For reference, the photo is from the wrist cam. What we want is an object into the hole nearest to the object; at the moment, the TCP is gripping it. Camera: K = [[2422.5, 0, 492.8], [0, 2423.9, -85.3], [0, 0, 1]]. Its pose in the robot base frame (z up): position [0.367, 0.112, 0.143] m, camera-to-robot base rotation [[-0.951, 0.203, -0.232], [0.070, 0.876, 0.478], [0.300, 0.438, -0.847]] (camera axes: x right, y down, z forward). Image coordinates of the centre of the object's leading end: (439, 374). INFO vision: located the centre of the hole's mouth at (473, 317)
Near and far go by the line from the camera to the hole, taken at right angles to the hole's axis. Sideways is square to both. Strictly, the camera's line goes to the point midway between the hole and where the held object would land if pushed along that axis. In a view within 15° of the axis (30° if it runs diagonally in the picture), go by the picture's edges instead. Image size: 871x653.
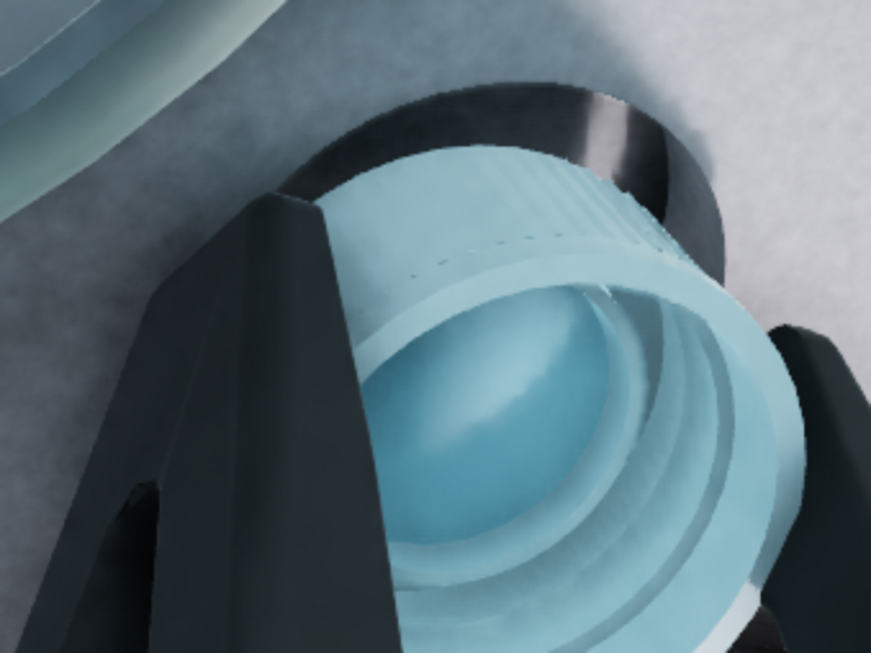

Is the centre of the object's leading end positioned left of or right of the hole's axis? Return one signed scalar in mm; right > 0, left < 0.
-3.3
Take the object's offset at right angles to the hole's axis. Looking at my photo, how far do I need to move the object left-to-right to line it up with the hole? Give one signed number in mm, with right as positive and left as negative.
+3.3 mm
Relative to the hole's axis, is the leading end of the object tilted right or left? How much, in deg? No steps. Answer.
5° left
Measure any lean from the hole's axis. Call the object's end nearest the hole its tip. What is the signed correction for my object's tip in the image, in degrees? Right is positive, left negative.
5°
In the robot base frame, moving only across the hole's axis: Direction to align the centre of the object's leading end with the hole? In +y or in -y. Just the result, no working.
-y
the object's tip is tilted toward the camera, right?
no
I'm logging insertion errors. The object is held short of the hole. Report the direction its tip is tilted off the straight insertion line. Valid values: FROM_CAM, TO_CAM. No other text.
FROM_CAM
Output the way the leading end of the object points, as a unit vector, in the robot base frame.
[0.05, 0.12, -0.99]
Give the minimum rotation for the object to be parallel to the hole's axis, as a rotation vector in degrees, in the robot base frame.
[-7, 3, 0]
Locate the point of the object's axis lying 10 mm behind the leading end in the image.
(497, 464)
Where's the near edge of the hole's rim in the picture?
(377, 114)
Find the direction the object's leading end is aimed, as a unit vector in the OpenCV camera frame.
[-0.34, -0.32, 0.88]
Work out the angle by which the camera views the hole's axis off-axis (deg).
40
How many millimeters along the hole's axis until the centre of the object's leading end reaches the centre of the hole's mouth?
3.2 mm
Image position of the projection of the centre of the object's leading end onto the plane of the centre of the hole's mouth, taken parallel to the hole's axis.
(424, 341)
